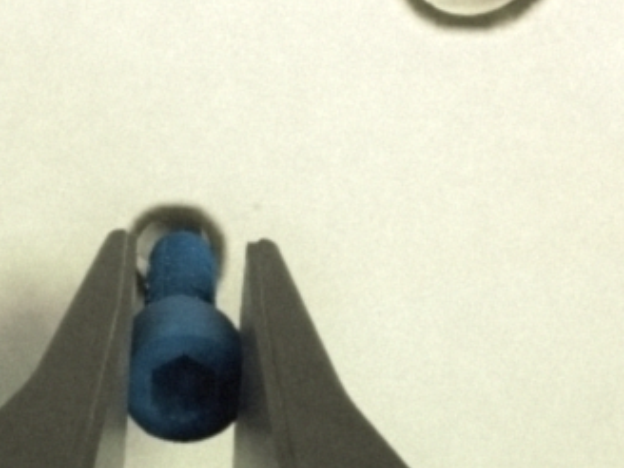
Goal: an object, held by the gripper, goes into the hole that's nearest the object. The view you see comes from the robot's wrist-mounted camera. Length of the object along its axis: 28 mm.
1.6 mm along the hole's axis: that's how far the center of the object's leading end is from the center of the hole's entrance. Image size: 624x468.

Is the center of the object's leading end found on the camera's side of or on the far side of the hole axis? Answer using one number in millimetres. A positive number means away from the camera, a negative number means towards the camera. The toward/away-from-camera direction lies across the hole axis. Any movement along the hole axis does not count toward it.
0.6
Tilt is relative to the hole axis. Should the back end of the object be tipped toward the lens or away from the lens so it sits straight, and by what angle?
Toward the lens, 6°
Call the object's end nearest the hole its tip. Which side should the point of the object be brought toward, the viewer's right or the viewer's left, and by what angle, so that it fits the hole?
The viewer's left, 9°
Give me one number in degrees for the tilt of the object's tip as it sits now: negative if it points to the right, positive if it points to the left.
-9°
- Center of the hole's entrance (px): (174, 255)
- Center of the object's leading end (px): (182, 262)
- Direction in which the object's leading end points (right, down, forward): [-0.02, -0.46, 0.89]
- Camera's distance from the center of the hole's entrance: 15.8 cm
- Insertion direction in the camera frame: [-0.14, -0.32, 0.94]
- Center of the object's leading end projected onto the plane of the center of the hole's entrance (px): (180, 258)
